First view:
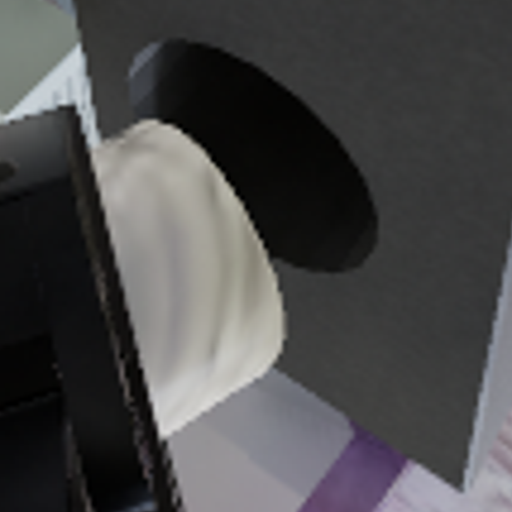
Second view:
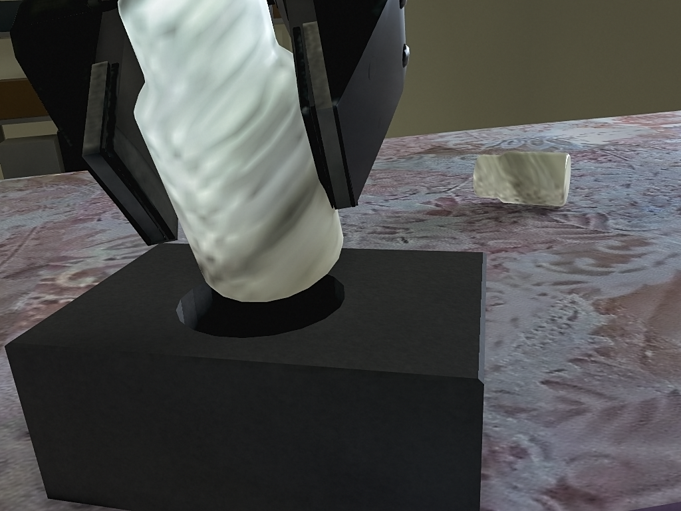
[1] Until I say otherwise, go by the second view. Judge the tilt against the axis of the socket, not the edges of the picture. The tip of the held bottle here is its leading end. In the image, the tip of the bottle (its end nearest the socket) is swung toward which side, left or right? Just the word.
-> right
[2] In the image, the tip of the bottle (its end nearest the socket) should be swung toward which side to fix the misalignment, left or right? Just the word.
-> left
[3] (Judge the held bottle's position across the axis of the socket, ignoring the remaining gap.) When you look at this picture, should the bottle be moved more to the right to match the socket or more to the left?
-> left
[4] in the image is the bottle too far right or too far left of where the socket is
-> too far right
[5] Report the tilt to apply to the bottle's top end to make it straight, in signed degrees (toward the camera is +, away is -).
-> -18°
